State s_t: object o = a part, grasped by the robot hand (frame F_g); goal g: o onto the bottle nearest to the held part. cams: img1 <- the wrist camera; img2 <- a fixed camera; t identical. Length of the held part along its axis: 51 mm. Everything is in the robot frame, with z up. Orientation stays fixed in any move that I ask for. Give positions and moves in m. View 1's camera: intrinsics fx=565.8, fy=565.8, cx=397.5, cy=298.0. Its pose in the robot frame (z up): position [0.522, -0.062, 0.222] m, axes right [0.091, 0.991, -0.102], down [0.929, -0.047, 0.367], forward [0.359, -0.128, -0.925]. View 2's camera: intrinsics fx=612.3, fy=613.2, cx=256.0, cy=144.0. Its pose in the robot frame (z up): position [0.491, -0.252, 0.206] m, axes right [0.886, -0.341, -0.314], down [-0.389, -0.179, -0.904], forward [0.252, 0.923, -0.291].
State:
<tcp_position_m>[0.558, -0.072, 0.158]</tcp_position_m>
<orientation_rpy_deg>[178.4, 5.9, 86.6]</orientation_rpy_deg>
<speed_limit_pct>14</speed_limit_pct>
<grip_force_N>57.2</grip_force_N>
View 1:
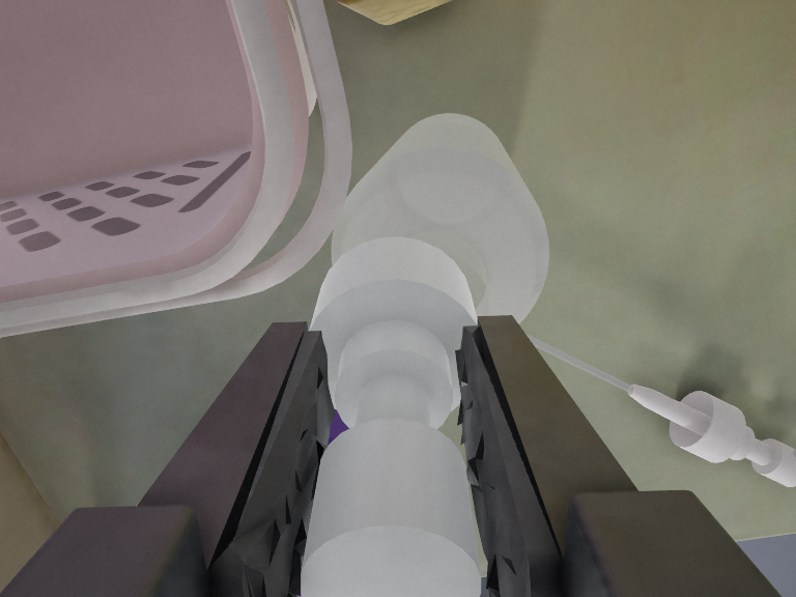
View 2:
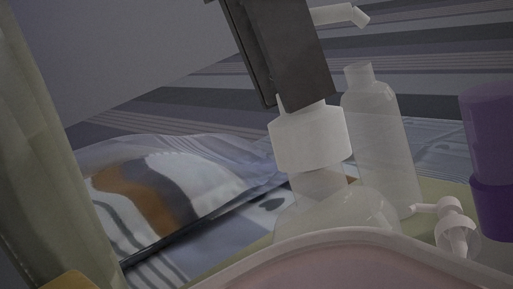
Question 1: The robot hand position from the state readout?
[0.558, -0.072, 0.158]

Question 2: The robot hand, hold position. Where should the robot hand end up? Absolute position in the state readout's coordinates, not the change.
[0.558, -0.072, 0.158]
